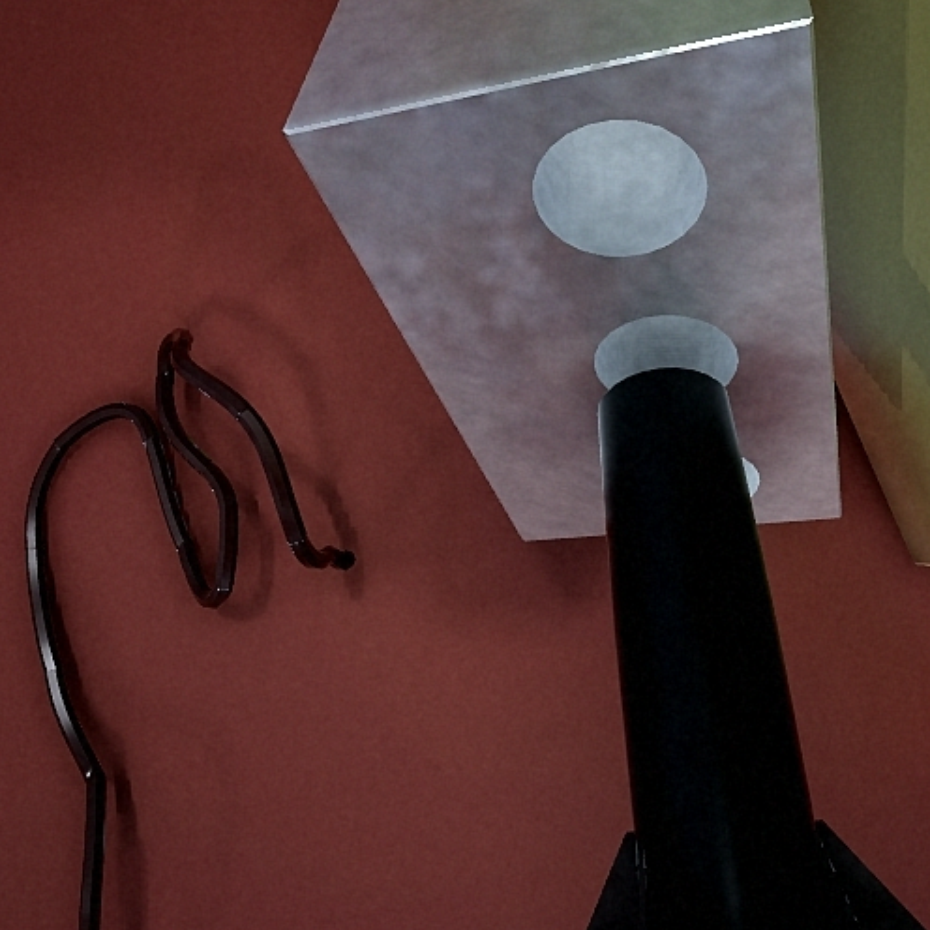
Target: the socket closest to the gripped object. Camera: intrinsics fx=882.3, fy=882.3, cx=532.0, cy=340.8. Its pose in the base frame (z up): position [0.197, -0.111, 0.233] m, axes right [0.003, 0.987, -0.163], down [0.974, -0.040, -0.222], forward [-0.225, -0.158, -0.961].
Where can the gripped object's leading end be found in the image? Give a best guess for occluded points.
[662, 402]
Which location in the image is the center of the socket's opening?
[665, 363]
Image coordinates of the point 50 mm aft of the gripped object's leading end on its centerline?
[715, 762]
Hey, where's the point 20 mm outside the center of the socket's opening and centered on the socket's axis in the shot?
[668, 476]
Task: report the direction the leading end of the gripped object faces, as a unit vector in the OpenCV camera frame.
[-0.04, -0.80, 0.60]
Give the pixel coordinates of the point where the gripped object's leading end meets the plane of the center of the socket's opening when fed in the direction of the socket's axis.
[661, 376]
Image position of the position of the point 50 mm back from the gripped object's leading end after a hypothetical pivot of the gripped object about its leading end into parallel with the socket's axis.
[671, 753]
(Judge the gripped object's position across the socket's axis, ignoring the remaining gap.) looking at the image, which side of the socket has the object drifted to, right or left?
left
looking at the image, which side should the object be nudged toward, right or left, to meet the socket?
right
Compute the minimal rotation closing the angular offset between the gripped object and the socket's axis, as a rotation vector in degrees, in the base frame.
[3, -5, -5]
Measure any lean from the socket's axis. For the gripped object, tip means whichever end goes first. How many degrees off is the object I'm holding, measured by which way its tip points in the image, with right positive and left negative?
-5.8°
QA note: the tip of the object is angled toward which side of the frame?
Left
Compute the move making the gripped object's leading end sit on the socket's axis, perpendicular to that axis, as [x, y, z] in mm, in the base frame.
[-1.4, 0.7, 2.6]
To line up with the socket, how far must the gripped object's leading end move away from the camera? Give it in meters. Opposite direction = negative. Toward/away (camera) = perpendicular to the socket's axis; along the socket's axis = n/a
-0.003
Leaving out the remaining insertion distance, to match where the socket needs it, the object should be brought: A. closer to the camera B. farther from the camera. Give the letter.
A
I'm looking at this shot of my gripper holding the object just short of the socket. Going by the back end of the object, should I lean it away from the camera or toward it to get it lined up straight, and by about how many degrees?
Toward the camera, 4.9°
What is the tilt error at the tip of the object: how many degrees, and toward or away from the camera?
4.9° toward the camera
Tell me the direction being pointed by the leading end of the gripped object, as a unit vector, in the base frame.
[-0.91, -0.10, -0.39]
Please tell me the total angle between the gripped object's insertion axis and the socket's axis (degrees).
7.6°
